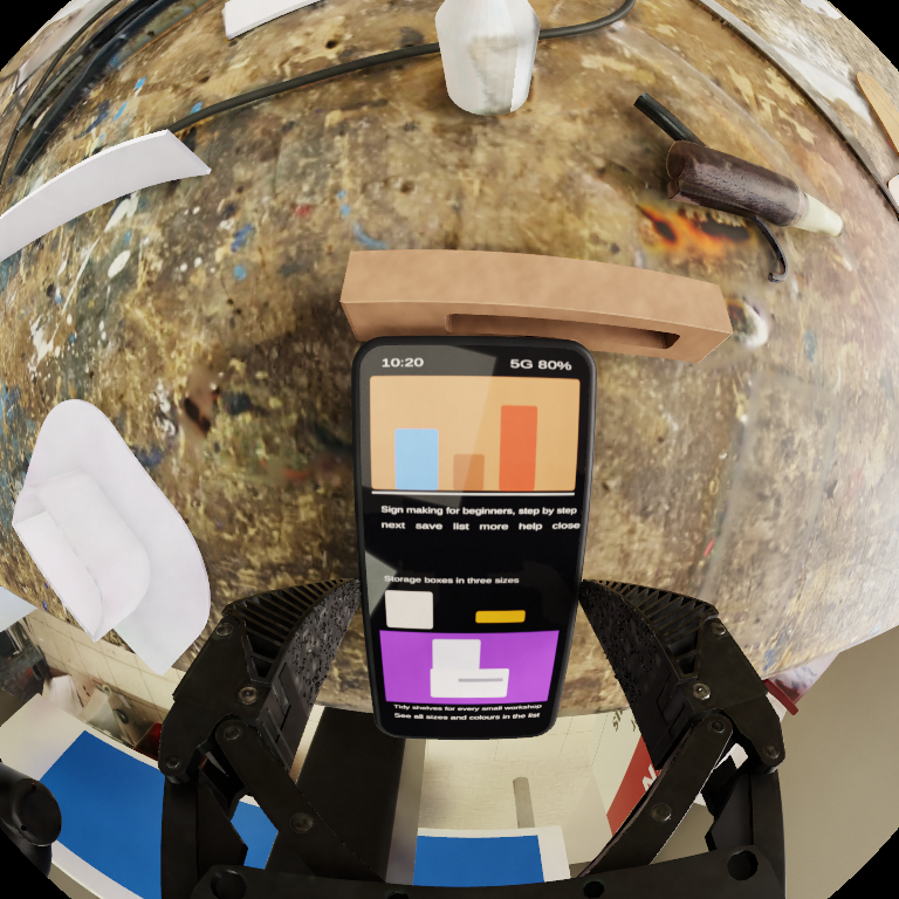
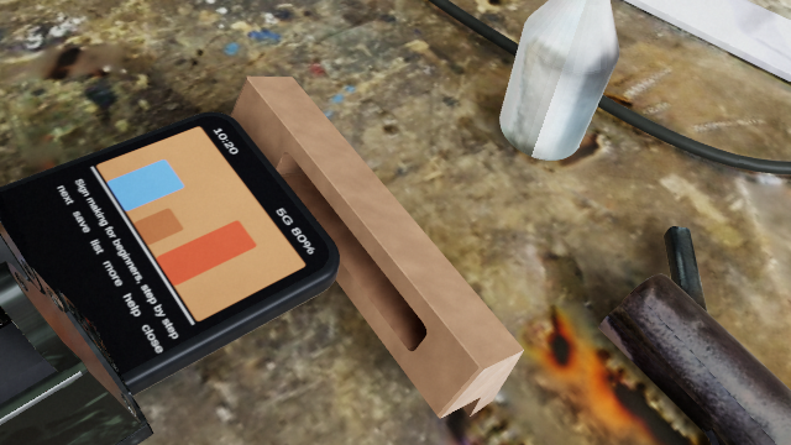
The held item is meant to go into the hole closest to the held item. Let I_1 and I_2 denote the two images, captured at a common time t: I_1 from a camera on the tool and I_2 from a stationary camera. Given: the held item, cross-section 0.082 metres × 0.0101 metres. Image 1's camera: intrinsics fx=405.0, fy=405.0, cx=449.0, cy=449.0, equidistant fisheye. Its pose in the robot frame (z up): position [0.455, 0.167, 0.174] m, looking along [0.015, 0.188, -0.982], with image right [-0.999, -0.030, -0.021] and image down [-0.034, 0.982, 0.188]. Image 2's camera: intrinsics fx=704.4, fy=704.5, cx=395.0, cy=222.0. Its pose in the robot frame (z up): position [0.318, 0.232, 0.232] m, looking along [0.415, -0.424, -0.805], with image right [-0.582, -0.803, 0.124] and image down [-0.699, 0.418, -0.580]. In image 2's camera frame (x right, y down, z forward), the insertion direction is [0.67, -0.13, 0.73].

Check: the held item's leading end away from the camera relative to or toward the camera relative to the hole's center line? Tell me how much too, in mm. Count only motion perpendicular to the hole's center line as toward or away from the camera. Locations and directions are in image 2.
away, 21.5 mm

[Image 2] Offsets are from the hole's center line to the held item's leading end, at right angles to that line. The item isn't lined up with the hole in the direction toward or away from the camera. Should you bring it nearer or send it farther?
Nearer

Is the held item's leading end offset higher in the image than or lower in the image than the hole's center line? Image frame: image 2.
higher

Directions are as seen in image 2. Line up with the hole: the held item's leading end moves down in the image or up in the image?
down

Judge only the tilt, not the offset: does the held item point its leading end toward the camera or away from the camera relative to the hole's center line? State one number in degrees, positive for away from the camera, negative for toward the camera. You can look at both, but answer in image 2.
-17

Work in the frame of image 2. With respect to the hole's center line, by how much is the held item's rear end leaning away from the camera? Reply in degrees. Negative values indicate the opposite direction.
17
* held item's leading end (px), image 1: (475, 336)
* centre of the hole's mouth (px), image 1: (568, 330)
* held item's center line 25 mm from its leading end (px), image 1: (475, 411)
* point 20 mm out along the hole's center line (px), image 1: (573, 383)
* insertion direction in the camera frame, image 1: [0.04, -0.97, 0.25]
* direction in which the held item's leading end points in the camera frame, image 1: [0.01, -0.99, -0.15]
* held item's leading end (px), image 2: (284, 185)
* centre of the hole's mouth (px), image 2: (344, 245)
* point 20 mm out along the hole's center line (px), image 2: (297, 255)
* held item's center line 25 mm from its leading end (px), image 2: (219, 215)
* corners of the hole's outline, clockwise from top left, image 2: (285, 148), (429, 331), (411, 354), (273, 173)
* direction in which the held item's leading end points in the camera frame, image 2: [0.78, -0.41, 0.47]
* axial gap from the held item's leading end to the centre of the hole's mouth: 3.7 mm
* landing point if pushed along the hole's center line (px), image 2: (292, 184)
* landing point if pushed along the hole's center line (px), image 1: (475, 327)

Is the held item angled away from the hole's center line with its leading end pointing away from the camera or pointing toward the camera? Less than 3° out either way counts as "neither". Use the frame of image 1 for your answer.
toward

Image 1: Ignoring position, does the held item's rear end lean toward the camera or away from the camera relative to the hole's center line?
away

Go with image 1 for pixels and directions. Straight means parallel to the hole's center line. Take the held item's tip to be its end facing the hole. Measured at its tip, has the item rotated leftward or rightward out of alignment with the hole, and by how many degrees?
Rightward, 3°

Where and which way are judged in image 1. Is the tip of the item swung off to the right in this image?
Yes.
